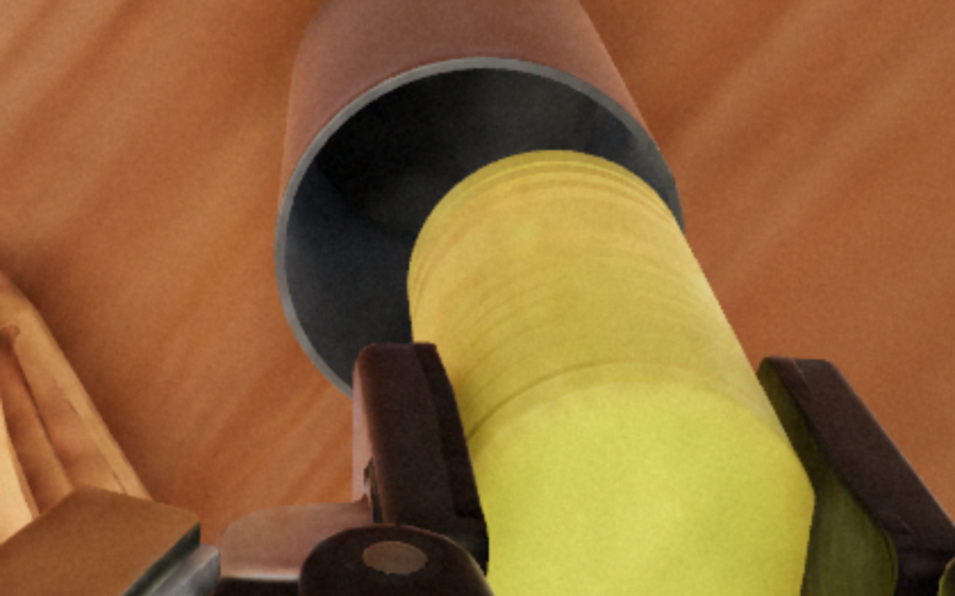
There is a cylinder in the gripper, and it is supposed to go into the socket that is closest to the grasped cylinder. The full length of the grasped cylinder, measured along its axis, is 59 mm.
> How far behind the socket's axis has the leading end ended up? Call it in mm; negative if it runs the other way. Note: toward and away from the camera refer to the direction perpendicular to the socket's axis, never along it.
4.1
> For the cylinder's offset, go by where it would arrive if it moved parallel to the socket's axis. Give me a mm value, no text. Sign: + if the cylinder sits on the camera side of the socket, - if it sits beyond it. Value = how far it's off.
-4.1
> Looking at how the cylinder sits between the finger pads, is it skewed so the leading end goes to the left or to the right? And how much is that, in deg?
2° right
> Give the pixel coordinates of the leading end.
x=546, y=281
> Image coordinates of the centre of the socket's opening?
x=477, y=255
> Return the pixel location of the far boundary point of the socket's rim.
x=518, y=425
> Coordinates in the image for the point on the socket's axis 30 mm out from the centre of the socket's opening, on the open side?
x=499, y=370
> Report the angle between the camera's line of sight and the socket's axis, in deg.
21
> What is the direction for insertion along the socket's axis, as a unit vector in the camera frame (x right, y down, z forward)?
[0.08, -0.37, 0.93]
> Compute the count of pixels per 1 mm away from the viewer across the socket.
8.7
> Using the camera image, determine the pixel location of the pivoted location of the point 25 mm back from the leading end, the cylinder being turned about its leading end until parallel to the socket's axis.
x=573, y=379
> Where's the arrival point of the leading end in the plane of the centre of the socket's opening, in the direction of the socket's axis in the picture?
x=545, y=275
